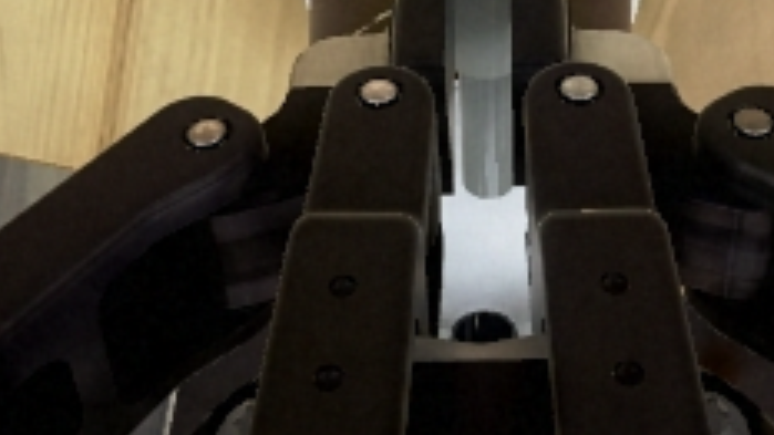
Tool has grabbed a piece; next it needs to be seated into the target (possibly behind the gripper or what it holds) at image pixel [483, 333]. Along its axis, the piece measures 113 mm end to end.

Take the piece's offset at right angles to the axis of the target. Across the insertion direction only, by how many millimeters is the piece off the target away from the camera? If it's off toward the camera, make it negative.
-4.3 mm

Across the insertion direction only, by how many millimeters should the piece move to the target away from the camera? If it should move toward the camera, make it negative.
+4.3 mm

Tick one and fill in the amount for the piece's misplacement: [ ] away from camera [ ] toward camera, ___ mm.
Toward camera, 4.3 mm

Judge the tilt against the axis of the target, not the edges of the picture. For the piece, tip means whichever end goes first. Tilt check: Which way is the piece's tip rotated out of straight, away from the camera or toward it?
The tip is rotated 11° away from the camera.

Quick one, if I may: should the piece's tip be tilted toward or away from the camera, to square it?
Toward

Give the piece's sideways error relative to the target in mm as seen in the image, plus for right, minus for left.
+1.9 mm
